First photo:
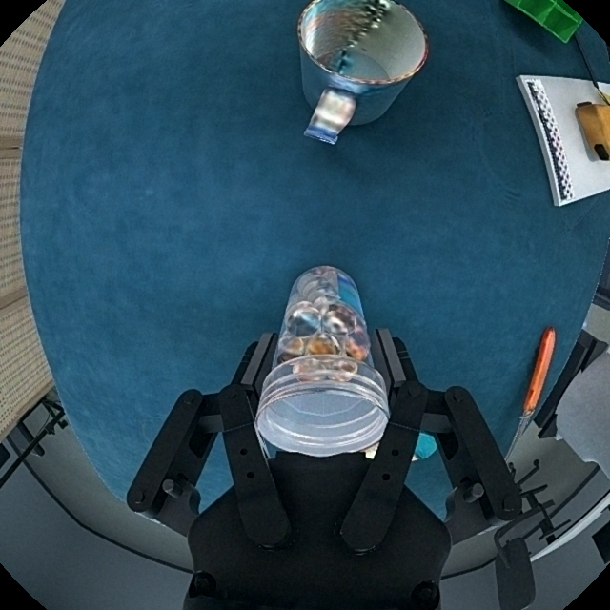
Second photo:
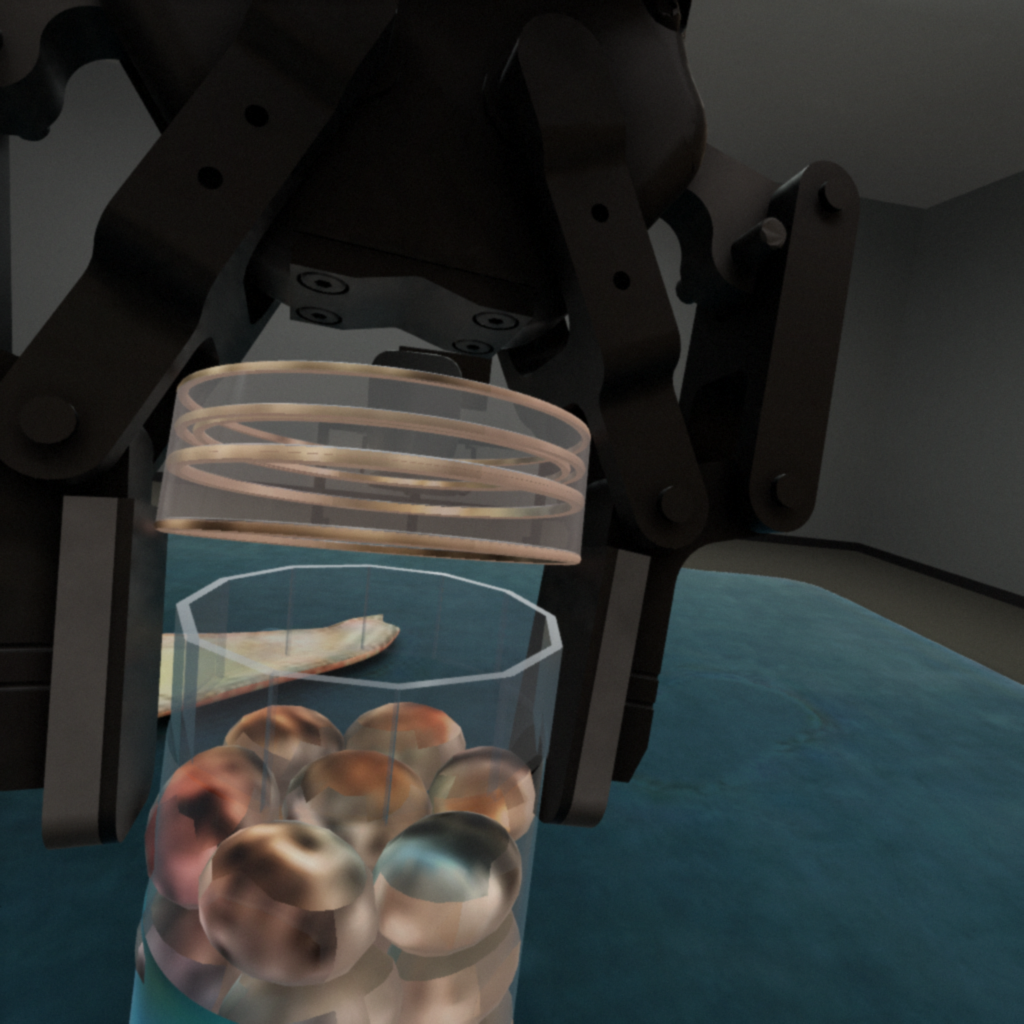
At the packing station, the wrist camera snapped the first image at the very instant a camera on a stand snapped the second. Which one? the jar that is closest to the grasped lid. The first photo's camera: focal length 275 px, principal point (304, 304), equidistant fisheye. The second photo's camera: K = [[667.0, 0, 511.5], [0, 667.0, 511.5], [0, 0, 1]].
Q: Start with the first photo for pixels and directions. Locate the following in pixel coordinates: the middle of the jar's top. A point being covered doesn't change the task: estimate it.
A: (322, 378)
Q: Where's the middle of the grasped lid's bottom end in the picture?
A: (324, 396)
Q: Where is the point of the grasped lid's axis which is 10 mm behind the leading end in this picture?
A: (324, 414)
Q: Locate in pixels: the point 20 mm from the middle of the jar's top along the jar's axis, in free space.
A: (323, 407)
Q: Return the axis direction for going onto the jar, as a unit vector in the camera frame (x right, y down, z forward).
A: [0.04, -0.36, 0.93]
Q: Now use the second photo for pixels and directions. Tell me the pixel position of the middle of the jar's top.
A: (380, 610)
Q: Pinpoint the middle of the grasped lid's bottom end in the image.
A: (379, 550)
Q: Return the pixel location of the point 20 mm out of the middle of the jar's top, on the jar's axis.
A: (394, 460)
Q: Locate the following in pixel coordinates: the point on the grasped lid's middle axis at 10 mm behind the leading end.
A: (386, 478)
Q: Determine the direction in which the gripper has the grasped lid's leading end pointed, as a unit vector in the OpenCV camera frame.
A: [-0.08, 0.99, -0.09]
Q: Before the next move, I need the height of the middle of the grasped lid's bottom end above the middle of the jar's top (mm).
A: 7 mm
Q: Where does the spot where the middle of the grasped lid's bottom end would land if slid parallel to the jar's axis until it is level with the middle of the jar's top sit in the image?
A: (374, 599)
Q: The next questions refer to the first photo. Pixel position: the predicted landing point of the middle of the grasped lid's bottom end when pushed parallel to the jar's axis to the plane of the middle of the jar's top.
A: (324, 386)
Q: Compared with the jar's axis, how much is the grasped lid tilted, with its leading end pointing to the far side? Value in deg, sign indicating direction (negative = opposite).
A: -14
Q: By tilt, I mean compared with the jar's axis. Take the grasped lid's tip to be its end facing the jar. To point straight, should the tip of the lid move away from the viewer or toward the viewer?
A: away
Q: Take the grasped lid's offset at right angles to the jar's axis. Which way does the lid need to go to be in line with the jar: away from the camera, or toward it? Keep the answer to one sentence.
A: It needs to go toward the camera.
